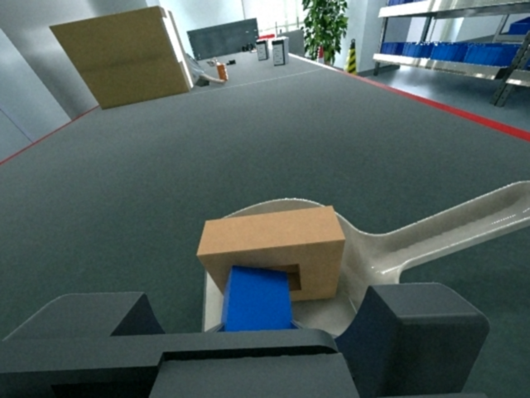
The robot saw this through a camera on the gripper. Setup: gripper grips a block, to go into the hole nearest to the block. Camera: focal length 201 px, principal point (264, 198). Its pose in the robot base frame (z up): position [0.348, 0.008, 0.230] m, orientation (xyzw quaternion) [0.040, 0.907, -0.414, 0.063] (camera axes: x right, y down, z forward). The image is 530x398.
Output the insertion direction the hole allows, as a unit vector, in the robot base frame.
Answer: [0.00, -1.00, 0.00]
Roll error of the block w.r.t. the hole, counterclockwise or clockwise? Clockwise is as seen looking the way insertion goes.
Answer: Clockwise
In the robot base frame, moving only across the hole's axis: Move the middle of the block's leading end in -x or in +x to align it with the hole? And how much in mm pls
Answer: 17.1 mm -x
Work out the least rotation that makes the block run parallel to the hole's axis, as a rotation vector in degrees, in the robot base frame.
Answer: [0, 0, -1]
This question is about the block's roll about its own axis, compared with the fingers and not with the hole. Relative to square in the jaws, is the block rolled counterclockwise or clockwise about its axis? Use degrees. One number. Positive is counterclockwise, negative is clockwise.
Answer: -13.9
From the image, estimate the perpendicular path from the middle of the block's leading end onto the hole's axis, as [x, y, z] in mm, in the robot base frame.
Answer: [-17.1, 0.0, -2.5]
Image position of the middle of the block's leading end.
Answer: (253, 281)
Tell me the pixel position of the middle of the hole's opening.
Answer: (274, 280)
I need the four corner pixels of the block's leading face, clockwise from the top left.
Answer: (232, 264), (286, 271), (271, 295), (224, 291)
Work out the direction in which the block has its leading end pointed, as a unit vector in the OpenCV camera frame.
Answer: [-0.03, -0.65, 0.76]
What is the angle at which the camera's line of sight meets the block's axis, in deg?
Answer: 62.8
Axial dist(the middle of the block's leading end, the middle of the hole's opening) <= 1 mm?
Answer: Yes
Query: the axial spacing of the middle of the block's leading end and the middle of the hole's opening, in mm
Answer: 0.8
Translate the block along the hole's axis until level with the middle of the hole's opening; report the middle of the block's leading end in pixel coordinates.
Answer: (253, 280)
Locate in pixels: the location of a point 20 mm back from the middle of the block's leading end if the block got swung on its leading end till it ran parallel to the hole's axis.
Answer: (253, 306)
